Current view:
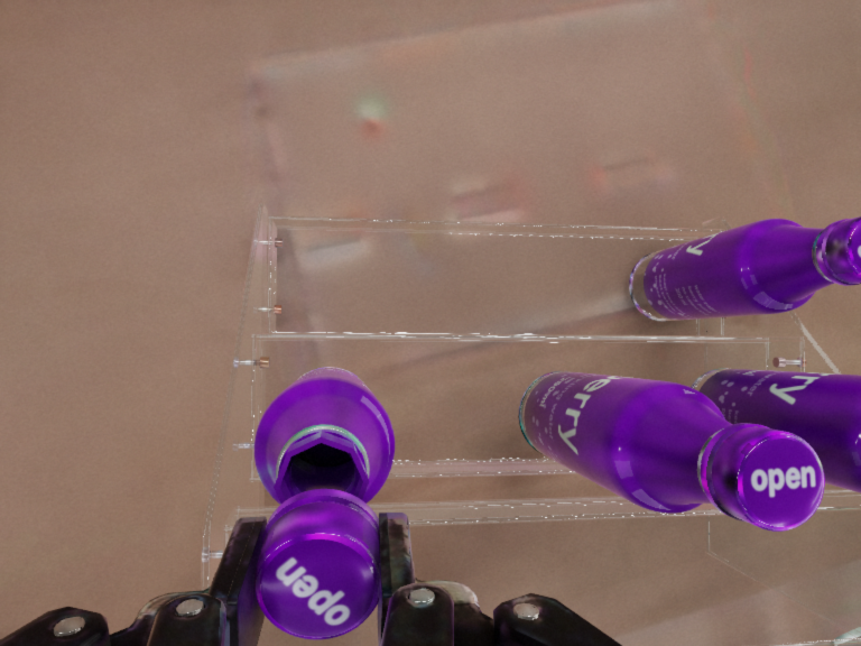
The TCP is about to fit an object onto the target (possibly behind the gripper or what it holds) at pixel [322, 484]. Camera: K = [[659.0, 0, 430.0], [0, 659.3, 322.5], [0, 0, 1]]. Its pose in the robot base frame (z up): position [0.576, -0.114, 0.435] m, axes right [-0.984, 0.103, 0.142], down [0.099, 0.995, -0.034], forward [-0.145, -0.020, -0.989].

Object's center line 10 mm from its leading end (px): x=320, y=568
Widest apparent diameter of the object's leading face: 122 px
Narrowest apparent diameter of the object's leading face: 106 px
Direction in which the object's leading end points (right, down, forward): [-0.08, -0.25, 0.96]

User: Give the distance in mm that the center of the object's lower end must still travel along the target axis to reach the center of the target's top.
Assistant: Hard to tell when looking along the axis: probably 0 to 12 mm. A side view would settle it.
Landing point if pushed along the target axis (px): x=324, y=532

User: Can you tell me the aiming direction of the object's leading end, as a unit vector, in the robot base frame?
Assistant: [-0.08, -0.28, -0.96]

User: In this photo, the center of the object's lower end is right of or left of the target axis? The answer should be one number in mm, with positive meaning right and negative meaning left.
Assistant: 1

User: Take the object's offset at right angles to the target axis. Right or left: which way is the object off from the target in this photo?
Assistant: It's off to the right.

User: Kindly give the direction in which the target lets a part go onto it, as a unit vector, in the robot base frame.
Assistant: [0.00, 0.00, -1.00]

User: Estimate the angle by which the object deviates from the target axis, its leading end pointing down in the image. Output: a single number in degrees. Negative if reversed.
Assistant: -17

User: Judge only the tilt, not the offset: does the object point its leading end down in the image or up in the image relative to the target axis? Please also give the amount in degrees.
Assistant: 17° up

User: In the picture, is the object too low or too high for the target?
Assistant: It's too low in the picture.

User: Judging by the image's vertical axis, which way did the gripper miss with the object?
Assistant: Down

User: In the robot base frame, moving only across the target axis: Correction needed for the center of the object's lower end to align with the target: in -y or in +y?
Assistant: -y
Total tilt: 17°
